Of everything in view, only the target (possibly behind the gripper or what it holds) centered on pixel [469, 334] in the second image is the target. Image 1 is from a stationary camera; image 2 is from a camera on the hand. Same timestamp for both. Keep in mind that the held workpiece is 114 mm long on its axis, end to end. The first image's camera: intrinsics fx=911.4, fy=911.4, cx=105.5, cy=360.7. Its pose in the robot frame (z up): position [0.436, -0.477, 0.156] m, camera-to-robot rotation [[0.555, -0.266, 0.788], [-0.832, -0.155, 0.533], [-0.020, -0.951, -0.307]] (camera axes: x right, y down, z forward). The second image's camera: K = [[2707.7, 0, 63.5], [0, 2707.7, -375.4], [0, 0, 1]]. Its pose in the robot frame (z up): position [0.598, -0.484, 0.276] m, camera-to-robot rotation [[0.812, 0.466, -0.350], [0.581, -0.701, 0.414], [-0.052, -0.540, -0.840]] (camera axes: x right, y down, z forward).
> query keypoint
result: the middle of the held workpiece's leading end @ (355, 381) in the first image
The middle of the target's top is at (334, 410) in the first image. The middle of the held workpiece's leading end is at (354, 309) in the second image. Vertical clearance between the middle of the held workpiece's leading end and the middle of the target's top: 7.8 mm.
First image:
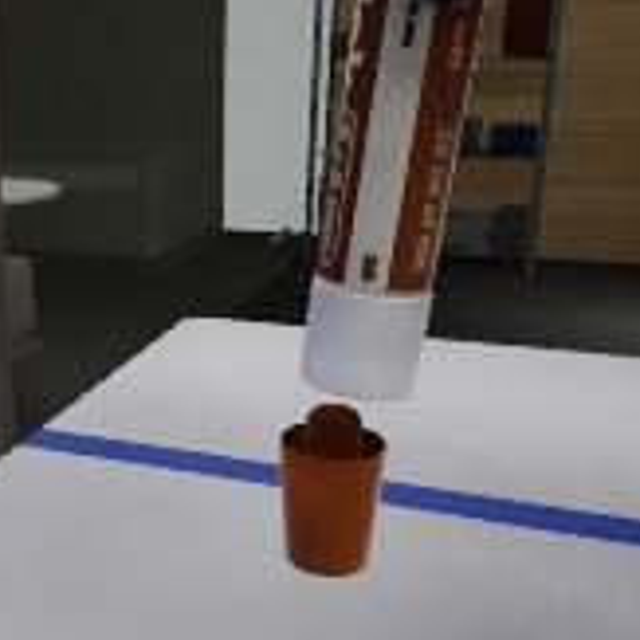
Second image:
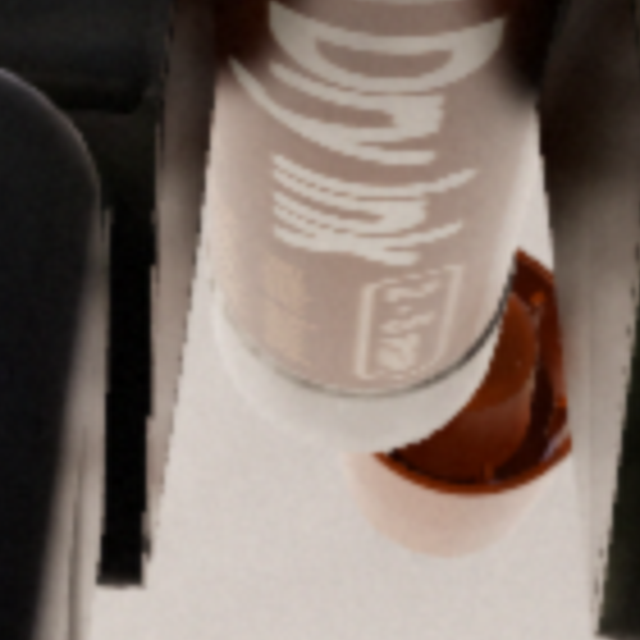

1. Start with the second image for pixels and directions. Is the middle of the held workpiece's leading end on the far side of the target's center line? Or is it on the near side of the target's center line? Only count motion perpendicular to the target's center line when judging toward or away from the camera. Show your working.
The second image: bottom at (354, 309), target at (469, 334)
The first image: bottom at (355, 381), target at (334, 410)
Let g be the gap along the axis, d the offset away from the second image's camera, and s the offset to the right in the second image
s ≈ -7.5 mm
In the second image it looks -0.4 mm out along the axis: 0.32 g + 0.95 d + 0.06 s = -0.4
In the first image it looks 4.7 mm out along the axis: 0.94 g - 0.02 d + 0.35 s = 4.7
Solving: g = 7.7 mm, d = -2.6 mm
So: Near side

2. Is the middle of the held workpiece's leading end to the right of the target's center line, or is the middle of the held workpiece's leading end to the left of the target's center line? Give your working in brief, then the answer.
Bottom at (354, 309), target at (469, 334)
Gap along the axis ≈ 7.8 mm
Pushed straight on, it lands at (349, 348)
Its miss has a component of 115.5 px left
Scale that way ≈ 15.43 px/mm
Offset = 115.5 / 15.43 = 7.5 mm
So: Left

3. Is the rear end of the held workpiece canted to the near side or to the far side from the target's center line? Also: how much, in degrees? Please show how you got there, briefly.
If it were straight, the held workpiece would be seen about 19° from end-on
It's seen about 14° from end-on
Its rear end leans 19 - 14 = 5° to the near side, so its bottom points to the far side
So: Near side, 5°
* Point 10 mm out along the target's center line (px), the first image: (338, 354)
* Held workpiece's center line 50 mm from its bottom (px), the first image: (411, 53)
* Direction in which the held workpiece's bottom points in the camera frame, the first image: [-0.07, 0.94, 0.32]
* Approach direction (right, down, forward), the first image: [0.02, 0.95, 0.31]
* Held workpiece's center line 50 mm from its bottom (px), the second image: (377, 54)
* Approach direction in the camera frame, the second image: [0.05, 0.54, 0.84]
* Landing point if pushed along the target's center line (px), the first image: (352, 427)

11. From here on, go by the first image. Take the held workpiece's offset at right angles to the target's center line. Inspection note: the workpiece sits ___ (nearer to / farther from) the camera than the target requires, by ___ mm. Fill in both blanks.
Nearer to, 7.3 mm
